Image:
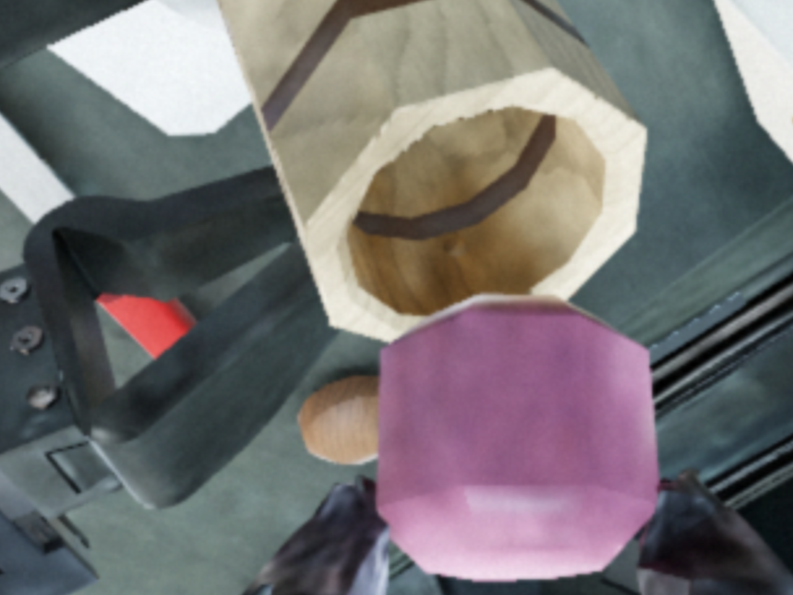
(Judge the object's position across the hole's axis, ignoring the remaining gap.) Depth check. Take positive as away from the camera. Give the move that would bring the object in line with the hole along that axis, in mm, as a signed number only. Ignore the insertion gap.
+4.4

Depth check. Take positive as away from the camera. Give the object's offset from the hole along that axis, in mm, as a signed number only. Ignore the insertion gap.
-4.4

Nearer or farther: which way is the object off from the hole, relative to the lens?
Nearer

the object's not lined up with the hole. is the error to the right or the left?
to the left

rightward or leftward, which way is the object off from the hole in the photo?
leftward

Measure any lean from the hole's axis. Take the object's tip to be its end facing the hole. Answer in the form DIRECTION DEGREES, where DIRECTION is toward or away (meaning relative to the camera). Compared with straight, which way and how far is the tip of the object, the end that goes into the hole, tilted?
toward 8

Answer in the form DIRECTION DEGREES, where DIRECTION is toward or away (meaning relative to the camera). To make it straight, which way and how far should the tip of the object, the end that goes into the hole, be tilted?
away 8

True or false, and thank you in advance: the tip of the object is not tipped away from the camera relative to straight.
True

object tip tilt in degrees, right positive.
22

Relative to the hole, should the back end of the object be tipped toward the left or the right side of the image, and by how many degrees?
Toward the right side, 22 degrees
